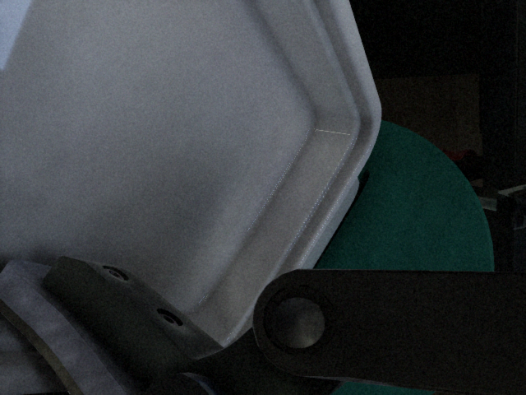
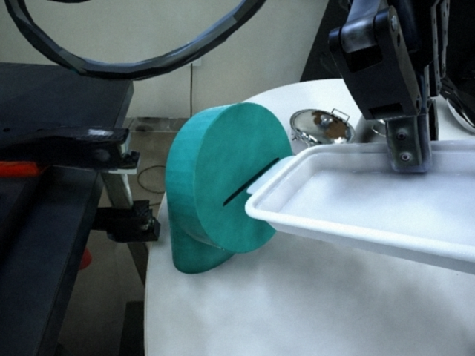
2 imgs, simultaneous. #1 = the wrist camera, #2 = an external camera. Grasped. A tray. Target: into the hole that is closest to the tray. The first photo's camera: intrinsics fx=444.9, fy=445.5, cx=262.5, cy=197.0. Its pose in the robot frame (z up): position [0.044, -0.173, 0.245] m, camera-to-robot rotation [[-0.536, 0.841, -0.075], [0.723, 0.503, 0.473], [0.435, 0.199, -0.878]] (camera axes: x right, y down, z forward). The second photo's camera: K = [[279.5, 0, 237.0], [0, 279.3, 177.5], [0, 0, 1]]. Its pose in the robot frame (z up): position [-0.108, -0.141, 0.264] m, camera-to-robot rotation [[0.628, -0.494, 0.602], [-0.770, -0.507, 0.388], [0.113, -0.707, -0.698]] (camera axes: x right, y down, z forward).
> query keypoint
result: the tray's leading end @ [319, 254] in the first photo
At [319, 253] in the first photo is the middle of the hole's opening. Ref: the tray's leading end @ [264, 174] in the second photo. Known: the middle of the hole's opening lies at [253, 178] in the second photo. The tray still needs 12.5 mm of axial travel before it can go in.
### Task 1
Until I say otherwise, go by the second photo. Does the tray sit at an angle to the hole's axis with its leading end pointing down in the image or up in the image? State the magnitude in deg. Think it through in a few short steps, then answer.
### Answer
Leading end at [264, 174]
50 mm back along its center line: [324, 177]
If it were straight, that would be at [324, 178]
The difference has a component of 0.9 px up in the image
At about 1.52 px/mm, that's 0.9 / 1.52 = 0.6 mm
Its tail end leans asin(0.6 / 50) = 1° that way, so its leading end points down in the image
So: down, 1 degree
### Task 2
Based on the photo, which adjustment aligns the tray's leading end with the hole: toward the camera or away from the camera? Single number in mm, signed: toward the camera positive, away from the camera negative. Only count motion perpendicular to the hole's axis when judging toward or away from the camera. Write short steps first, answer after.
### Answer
The second photo: leading end at [264, 174], hole at [253, 178]
The first photo: leading end at [319, 254], hole at [319, 253]
Let g be the gap along the axis, d the offset away from the second photo's camera, and s the offset downward in the second photo
s ≈ -4.4 mm
In the second photo it looks 8.2 mm out along the axis: 0.76 g + 0.65 d + 0.01 s = 8.2
In the first photo it looks 0.2 mm across the axis (down is positive): 0.9 d - 0.44 s = 0.2
Solving: g = 12.5 mm, d = -1.9 mm
So: -1.9
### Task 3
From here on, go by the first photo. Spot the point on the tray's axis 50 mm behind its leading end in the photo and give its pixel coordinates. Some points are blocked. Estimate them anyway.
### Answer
[266, 215]
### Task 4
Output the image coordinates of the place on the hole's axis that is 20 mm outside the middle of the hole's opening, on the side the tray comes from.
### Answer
[303, 241]
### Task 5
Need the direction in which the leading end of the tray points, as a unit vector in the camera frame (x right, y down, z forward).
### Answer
[0.39, 0.32, 0.87]
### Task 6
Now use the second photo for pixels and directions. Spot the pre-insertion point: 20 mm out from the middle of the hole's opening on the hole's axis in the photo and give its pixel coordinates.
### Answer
[273, 180]
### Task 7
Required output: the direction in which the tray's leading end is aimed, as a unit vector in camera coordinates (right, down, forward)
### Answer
[-0.72, -0.05, 0.70]
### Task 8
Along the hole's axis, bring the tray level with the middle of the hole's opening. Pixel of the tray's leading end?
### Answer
[252, 173]
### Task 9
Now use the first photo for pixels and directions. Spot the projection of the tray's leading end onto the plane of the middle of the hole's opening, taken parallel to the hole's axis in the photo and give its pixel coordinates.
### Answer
[328, 261]
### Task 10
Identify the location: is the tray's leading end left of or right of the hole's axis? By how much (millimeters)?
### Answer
right, 3.4 mm
